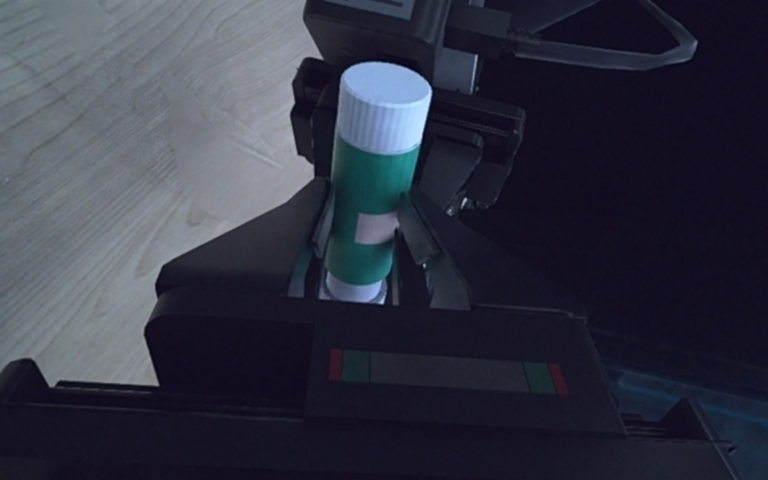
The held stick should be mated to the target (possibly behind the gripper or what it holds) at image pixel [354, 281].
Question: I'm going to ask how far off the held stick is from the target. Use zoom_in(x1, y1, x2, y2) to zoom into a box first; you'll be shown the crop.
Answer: zoom_in(220, 110, 460, 350)
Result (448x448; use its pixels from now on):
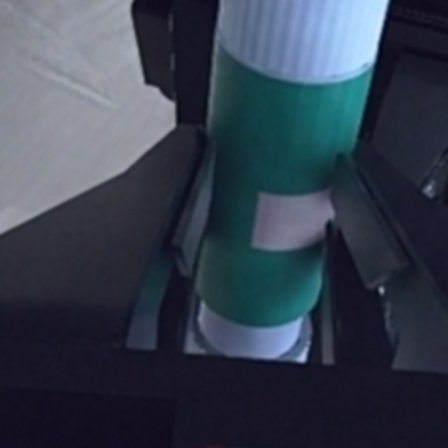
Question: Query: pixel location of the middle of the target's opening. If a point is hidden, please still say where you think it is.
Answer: (251, 321)
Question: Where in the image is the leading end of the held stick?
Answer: (250, 321)
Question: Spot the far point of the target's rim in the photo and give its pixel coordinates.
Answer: (257, 283)
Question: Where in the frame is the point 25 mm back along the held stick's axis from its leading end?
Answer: (265, 232)
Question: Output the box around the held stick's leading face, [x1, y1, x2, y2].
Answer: [200, 285, 298, 361]
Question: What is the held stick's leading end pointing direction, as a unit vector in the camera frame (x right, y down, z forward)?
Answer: [-0.15, 0.71, 0.69]
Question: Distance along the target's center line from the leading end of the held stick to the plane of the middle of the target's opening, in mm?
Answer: 1.8 mm
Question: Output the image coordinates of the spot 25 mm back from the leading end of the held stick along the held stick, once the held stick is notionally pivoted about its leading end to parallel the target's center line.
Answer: (265, 232)
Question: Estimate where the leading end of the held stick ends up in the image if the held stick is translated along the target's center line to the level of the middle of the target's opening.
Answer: (249, 327)
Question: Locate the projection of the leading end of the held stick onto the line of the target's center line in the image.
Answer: (252, 315)
